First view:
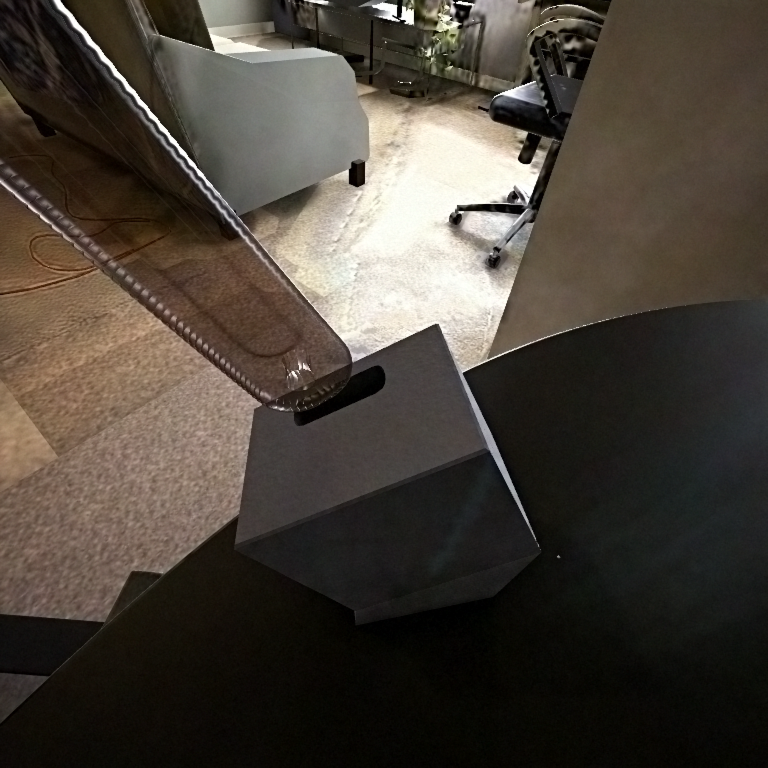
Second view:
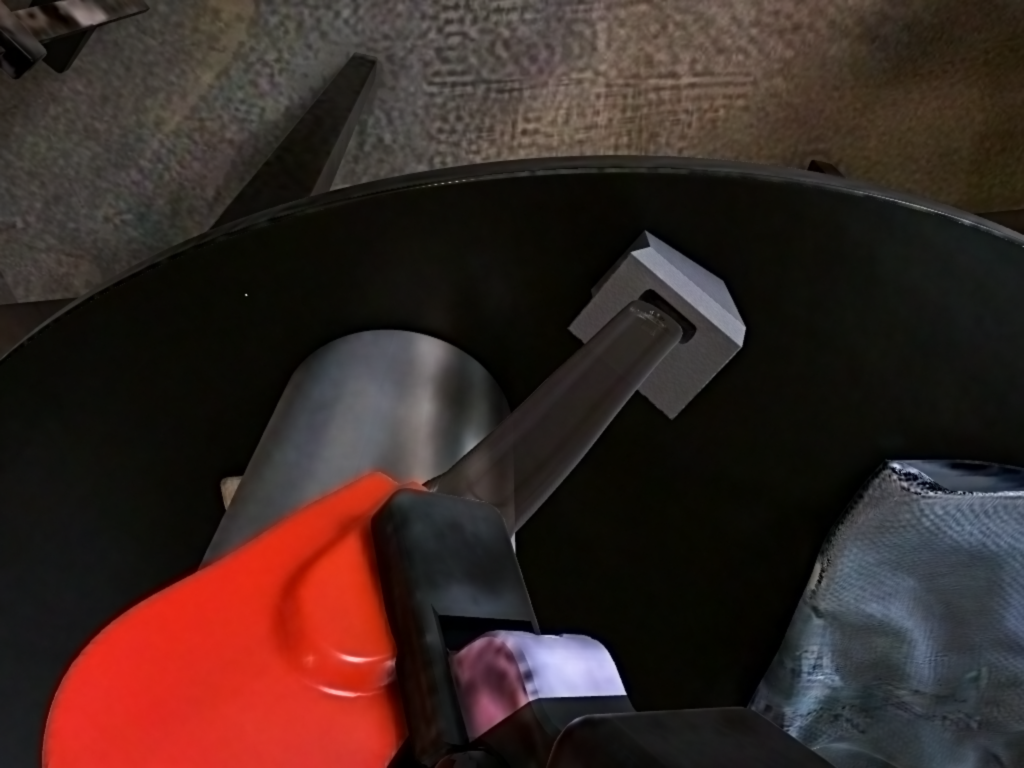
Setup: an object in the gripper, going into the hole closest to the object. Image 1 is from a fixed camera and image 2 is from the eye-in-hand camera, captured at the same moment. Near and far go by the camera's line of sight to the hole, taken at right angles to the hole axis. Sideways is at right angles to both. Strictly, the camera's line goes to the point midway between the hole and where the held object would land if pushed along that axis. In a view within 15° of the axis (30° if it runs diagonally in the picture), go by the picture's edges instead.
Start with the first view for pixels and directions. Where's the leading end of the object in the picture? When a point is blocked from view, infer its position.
[325, 394]

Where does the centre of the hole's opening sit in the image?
[338, 395]

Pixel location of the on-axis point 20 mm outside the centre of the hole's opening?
[289, 338]

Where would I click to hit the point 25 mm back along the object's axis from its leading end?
[255, 325]

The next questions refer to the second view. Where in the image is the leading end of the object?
[658, 317]

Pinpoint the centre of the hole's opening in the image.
[666, 316]

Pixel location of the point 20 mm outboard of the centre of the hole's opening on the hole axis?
[658, 323]

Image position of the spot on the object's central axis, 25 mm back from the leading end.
[644, 332]

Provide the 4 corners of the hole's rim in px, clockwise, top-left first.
[648, 285], [700, 329], [683, 347], [632, 304]

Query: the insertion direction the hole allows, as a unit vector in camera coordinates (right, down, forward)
[0.32, -0.21, 0.92]

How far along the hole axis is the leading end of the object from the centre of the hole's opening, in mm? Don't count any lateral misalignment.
3.1 mm

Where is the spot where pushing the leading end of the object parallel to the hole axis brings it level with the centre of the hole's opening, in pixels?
[660, 316]

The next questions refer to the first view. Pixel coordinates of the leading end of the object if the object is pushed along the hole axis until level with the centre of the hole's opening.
[332, 402]

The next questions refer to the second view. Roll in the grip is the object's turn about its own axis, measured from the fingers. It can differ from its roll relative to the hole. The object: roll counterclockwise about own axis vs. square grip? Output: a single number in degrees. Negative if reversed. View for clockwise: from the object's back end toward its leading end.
11

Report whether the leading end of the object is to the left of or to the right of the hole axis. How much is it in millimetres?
2.3 mm left

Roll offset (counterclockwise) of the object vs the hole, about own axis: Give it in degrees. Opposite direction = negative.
7

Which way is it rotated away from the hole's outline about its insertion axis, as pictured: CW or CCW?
CCW

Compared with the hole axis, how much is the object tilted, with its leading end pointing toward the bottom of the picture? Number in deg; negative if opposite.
-5

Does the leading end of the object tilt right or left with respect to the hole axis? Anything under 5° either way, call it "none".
none

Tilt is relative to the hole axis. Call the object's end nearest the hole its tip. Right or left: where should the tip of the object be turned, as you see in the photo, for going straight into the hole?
left
